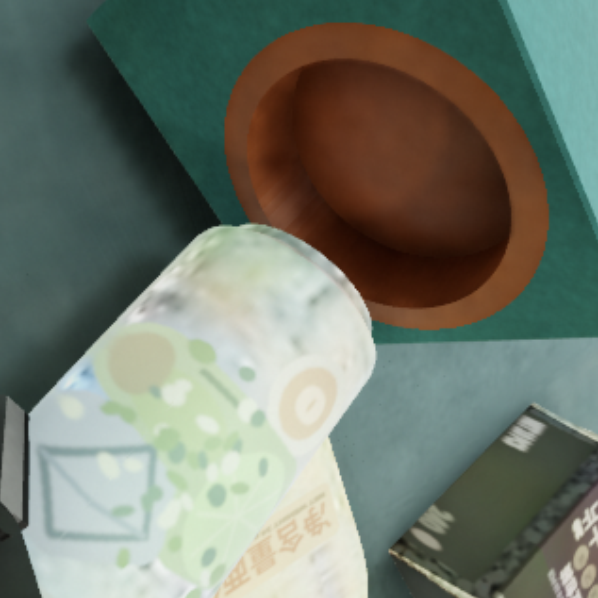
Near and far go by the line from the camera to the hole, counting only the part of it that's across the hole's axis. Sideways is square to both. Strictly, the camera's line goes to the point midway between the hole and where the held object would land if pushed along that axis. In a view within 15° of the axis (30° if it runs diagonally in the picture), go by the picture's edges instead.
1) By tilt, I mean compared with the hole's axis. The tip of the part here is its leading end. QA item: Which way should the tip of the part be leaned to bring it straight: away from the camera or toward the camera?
The tip should be leaned 8.7° away from the camera.
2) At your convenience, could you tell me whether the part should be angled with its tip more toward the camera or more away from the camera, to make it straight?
Away
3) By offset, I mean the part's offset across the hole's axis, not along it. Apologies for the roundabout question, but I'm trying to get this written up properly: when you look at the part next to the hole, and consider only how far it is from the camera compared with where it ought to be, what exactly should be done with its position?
Move it closer to the camera
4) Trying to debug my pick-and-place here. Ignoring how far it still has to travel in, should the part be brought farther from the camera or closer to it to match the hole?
Closer
